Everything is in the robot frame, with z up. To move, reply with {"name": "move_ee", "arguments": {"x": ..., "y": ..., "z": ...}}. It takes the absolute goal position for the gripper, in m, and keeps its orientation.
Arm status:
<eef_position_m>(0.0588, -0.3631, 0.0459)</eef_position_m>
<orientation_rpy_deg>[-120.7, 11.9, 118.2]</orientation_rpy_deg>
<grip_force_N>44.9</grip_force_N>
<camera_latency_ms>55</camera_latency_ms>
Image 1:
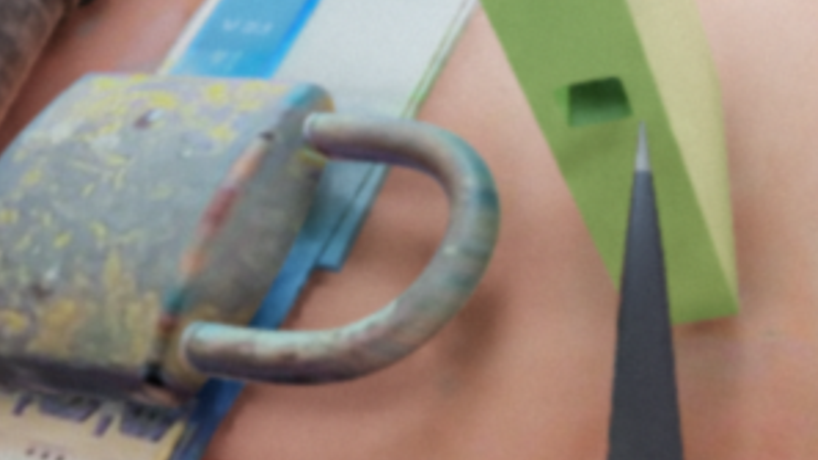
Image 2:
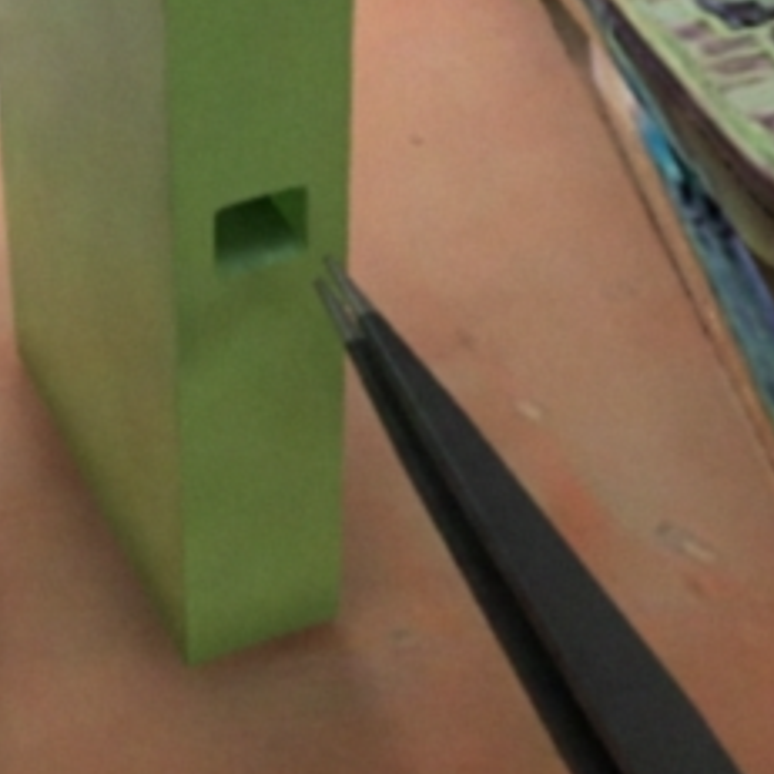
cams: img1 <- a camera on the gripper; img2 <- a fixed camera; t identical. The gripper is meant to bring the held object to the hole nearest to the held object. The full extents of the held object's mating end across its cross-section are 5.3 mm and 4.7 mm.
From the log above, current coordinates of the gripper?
(0.0588, -0.3631, 0.0459)
